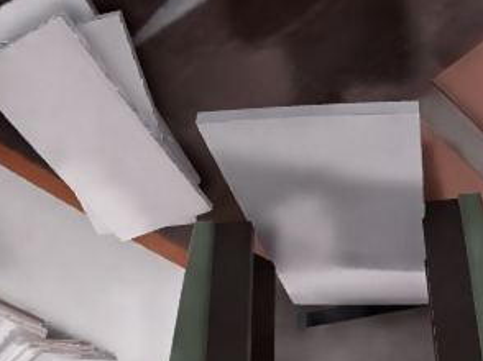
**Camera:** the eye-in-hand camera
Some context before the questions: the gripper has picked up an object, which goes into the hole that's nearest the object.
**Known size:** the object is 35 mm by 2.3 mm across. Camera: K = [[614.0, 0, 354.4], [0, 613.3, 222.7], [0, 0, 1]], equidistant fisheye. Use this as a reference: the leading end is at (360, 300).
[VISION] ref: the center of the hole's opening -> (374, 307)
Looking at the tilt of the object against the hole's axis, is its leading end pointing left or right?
Left

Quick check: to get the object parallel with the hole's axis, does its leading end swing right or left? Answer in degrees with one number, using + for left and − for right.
-2

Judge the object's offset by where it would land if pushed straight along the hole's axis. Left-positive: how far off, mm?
3 mm

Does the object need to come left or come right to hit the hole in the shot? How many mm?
Right, 3 mm

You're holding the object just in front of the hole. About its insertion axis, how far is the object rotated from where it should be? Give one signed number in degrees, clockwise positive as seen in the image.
+9°

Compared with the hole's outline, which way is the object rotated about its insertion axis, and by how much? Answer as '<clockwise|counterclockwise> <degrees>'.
clockwise 9

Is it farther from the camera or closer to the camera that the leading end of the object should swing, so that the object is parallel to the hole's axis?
Closer

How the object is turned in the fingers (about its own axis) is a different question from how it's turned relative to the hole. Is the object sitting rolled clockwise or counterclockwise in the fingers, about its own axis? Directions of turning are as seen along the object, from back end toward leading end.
Clockwise

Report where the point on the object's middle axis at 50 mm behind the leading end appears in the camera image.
(329, 197)

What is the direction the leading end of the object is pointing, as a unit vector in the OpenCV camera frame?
[0.12, 0.49, 0.86]

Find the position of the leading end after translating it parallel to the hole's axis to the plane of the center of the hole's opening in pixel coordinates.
(364, 310)

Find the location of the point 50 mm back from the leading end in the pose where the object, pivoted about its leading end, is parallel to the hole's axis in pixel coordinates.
(303, 160)

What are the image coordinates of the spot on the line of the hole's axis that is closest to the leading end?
(370, 297)
